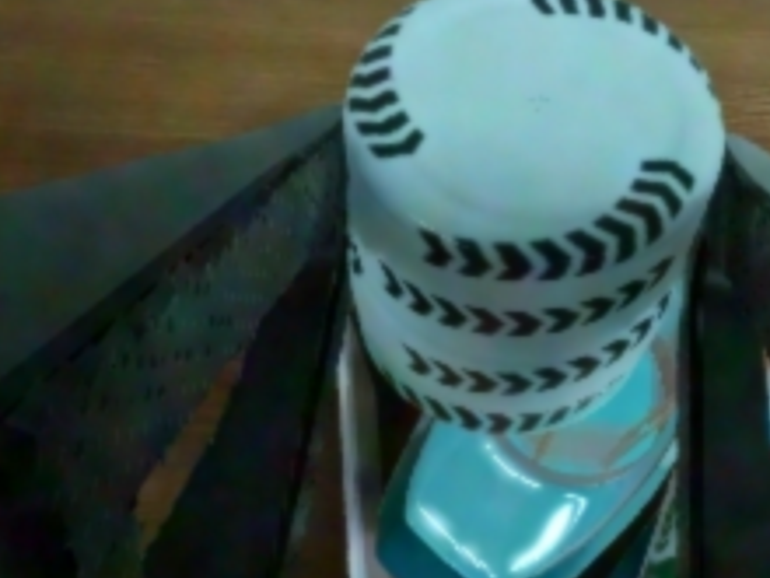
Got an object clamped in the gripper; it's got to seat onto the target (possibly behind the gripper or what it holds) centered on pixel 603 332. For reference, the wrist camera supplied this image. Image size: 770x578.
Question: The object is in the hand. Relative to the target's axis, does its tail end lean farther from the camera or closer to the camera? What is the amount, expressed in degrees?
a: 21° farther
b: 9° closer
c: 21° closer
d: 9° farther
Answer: d
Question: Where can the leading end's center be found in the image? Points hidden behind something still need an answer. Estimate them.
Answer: (503, 299)
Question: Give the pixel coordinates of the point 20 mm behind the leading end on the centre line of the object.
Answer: (520, 197)
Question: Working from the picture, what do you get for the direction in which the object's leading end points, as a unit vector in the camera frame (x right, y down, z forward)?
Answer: [-0.07, 0.54, 0.84]
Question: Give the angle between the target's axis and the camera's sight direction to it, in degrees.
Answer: 20
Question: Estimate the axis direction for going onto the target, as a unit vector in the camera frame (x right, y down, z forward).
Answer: [-0.04, 0.41, 0.91]
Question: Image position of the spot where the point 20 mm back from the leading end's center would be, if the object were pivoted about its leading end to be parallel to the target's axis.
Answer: (514, 225)
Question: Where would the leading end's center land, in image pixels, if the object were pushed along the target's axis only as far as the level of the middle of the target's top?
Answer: (499, 328)
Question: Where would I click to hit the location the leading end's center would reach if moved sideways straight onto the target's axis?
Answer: (617, 304)
